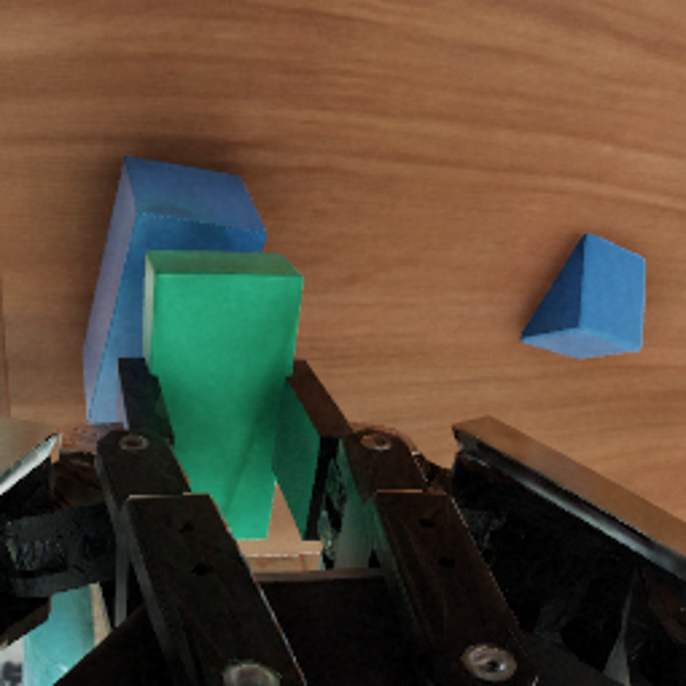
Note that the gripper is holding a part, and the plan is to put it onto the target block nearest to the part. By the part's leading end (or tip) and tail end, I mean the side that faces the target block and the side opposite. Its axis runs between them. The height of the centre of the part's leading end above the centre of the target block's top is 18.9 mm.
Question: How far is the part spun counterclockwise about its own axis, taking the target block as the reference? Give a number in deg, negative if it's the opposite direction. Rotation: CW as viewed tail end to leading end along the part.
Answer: 9.2
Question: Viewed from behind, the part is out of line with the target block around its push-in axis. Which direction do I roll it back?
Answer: Clockwise
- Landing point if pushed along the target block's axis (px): (192, 334)
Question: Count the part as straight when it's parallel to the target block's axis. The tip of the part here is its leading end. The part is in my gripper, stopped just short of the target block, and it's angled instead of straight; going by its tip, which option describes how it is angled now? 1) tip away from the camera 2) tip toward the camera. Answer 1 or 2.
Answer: 1
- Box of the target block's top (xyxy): [85, 210, 270, 435]
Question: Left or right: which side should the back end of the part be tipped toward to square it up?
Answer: Left
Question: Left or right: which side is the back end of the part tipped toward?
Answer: Right
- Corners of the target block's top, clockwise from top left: (136, 210), (270, 233), (198, 435), (85, 423)
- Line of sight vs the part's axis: 28.0°
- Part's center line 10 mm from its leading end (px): (213, 408)
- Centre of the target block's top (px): (171, 334)
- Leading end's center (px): (205, 386)
